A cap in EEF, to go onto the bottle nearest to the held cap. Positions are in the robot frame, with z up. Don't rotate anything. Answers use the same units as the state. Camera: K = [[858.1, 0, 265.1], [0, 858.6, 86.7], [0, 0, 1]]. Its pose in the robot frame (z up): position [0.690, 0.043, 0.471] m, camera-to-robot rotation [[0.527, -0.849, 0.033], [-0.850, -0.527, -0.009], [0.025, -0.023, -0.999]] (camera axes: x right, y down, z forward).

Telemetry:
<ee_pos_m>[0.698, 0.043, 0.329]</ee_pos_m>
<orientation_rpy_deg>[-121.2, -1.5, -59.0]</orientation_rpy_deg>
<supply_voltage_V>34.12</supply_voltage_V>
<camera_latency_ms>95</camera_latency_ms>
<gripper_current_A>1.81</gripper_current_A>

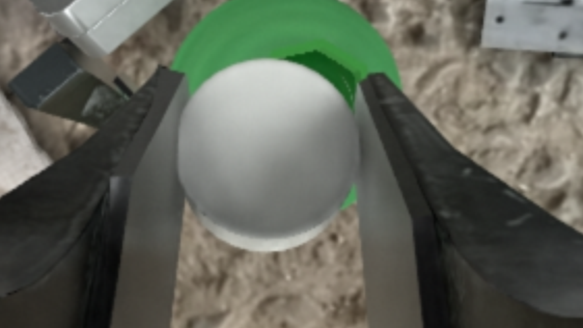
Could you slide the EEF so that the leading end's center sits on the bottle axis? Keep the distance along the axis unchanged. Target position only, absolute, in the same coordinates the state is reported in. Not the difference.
[0.712, 0.041, 0.329]
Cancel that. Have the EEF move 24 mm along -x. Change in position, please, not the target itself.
[-0.024, 0.000, 0.000]
